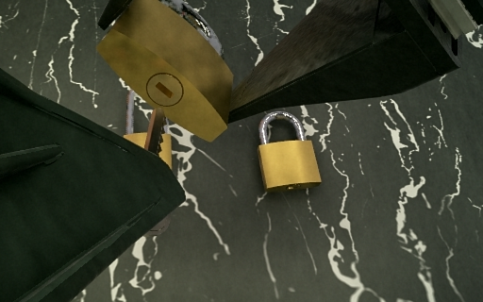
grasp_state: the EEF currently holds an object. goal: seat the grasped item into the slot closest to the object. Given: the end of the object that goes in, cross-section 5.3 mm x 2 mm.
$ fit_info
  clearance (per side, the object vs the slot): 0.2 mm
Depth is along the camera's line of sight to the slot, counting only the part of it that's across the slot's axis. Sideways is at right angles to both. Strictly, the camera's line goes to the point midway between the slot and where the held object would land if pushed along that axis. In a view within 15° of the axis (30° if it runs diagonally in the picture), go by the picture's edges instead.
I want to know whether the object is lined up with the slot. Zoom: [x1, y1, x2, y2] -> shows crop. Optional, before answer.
[100, 70, 200, 170]
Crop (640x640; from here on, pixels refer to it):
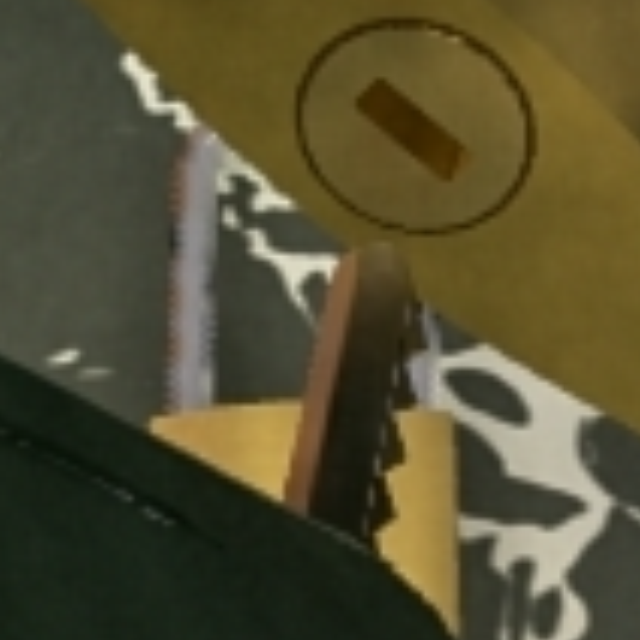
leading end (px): x=382, y=254
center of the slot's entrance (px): x=414, y=130
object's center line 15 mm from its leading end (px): x=334, y=491
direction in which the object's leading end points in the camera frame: [0.02, -0.74, 0.68]
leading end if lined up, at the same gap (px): x=373, y=246
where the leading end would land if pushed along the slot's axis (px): x=422, y=138

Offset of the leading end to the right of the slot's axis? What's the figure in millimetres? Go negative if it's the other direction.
+0.5

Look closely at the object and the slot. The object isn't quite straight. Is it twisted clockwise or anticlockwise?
clockwise

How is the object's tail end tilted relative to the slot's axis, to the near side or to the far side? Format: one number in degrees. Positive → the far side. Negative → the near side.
+11
